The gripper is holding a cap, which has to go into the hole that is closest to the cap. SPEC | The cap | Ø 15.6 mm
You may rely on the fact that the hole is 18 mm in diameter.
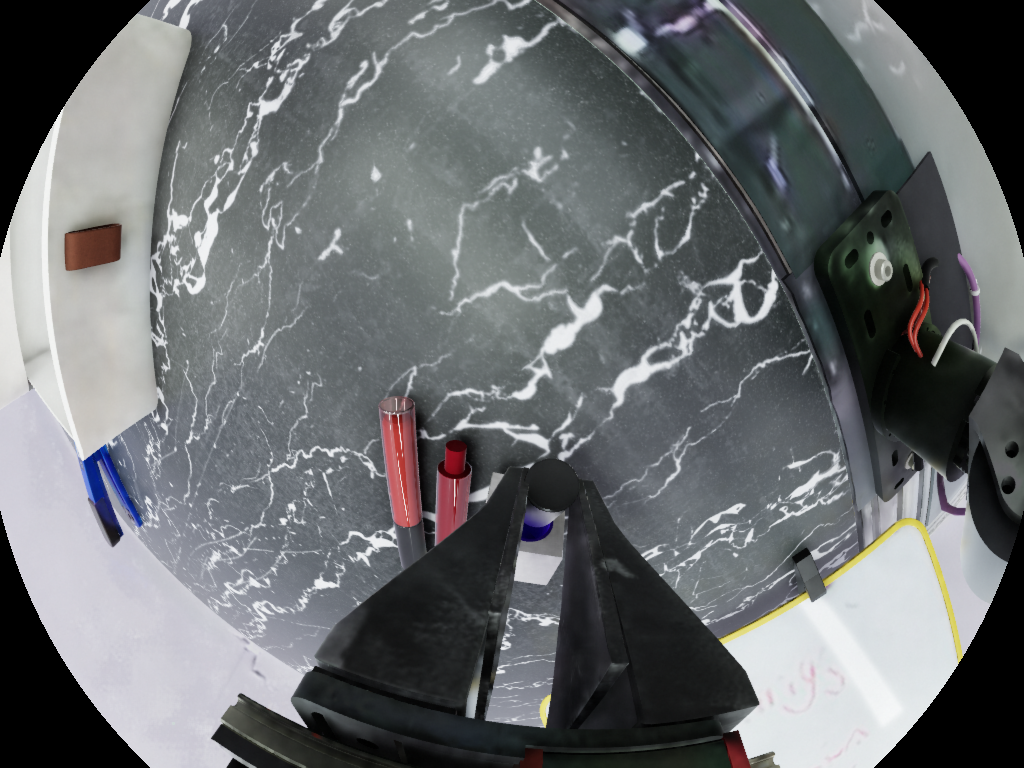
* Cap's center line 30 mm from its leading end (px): x=547, y=491
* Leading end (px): x=537, y=507
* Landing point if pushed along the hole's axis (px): x=532, y=520
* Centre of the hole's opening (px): x=528, y=519

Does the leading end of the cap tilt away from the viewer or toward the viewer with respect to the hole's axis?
Away

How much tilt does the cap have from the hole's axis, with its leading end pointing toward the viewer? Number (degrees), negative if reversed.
-24.6
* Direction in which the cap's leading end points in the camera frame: [-0.04, 0.48, 0.88]
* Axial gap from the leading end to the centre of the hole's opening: 10 mm
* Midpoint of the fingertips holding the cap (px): x=542, y=512
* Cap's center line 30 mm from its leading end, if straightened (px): x=554, y=455
